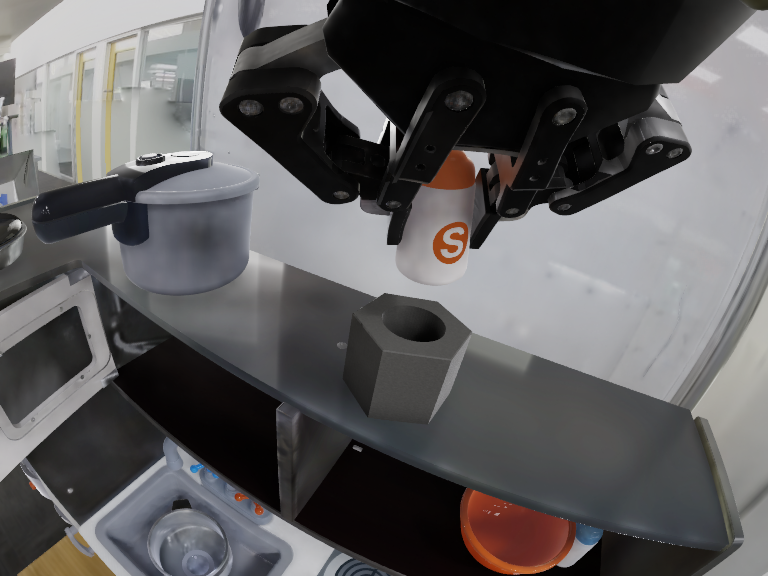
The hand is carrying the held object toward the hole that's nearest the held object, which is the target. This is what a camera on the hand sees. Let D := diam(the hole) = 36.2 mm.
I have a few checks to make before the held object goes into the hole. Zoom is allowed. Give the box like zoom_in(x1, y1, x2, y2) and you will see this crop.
zoom_in(300, 170, 630, 500)
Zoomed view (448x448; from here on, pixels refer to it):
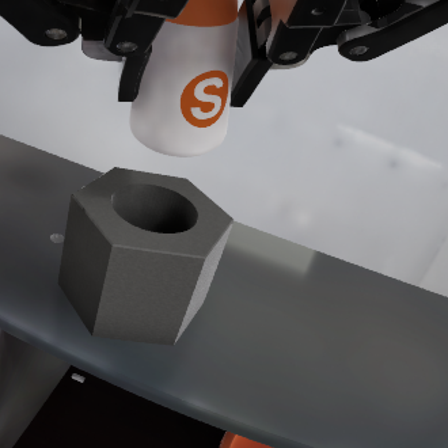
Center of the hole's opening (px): [155, 207]
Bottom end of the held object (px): [177, 131]
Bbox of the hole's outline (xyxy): [111, 183, 198, 233]
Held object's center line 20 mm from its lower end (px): [183, 82]
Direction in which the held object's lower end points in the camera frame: [-0.03, 0.79, 0.61]
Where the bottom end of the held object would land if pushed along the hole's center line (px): [154, 218]

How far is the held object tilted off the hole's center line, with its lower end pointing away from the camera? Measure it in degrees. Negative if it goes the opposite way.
+12

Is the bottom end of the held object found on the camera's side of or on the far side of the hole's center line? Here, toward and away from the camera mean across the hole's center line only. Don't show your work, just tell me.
Camera's side

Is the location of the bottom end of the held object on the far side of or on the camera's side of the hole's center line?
Camera's side

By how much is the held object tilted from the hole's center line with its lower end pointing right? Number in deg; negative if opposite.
+6
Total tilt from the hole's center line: 13°
